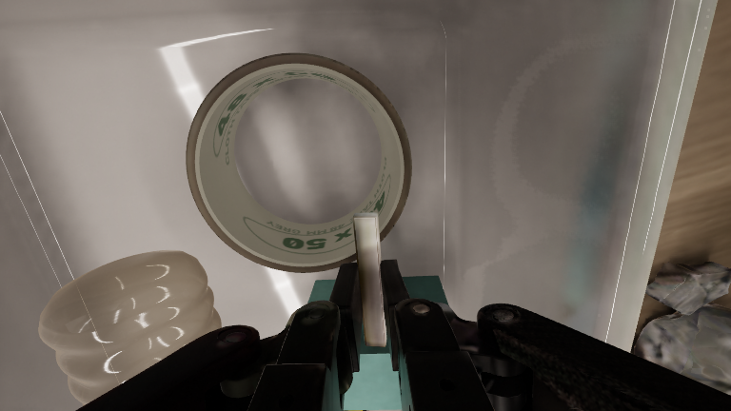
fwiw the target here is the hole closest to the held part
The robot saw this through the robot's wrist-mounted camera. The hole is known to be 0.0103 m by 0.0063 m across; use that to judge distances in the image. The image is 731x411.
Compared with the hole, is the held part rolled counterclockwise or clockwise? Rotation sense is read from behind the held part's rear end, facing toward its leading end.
clockwise
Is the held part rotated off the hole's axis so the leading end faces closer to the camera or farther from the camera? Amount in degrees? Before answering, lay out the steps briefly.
If it were straight, the held part would be seen about 47° from end-on
It's seen about 46° from end-on
Its rear end leans 47 - 46 = 1° closer to the camera, so its leading end points farther from the camera
Final answer: 1° farther
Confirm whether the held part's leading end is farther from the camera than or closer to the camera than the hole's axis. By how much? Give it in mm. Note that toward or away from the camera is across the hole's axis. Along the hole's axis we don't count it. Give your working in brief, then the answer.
Leading end at (376, 342), hole at (375, 336)
Gap along the axis ≈ 2.4 mm
Pushed straight in, it lands at (376, 347)
Its miss has a component of 10.4 px closer to the camera
Scale that way ≈ 1.69 px/mm
Offset = 10.4 / 1.69 = 6.2 mm
Final answer: 6.2 mm closer
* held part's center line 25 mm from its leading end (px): (371, 293)
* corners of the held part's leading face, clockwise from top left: (366, 337), (387, 338), (386, 347), (364, 346)
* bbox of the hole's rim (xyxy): [363, 331, 387, 342]
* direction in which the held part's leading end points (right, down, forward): [0.08, 0.94, 0.33]
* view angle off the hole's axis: 48°
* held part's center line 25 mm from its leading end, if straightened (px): (372, 293)
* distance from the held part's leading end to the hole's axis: 6.1 mm
